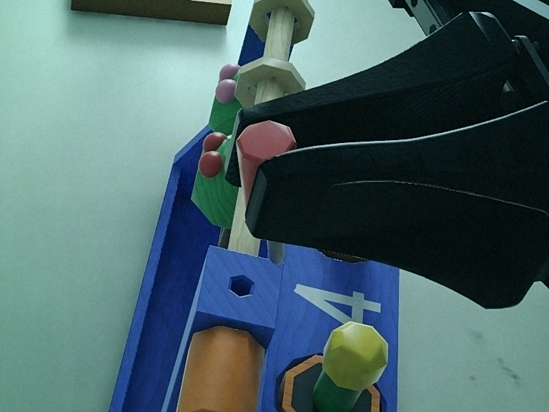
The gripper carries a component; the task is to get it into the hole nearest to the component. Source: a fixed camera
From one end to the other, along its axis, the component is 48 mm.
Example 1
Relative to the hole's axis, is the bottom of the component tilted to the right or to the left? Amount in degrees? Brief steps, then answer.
Bottom at [277, 262]
30 mm back along its center line: [270, 189]
If it were straight, that would be at [305, 186]
The difference has a component of 31.8 px to the left
At about 4.1 px/mm, that's 31.8 / 4.1 = 7.8 mm
Its top leans asin(7.8 / 30) = 15° that way, so its bottom points to the right
So: Right, 15°
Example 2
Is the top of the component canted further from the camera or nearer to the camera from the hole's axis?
Nearer
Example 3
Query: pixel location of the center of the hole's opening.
[241, 285]
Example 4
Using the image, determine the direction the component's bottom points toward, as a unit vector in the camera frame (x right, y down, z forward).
[0.06, 0.63, 0.77]
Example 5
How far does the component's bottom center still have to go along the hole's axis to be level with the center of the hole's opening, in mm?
13.0 mm
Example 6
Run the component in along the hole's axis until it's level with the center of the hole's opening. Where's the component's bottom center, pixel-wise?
[266, 291]
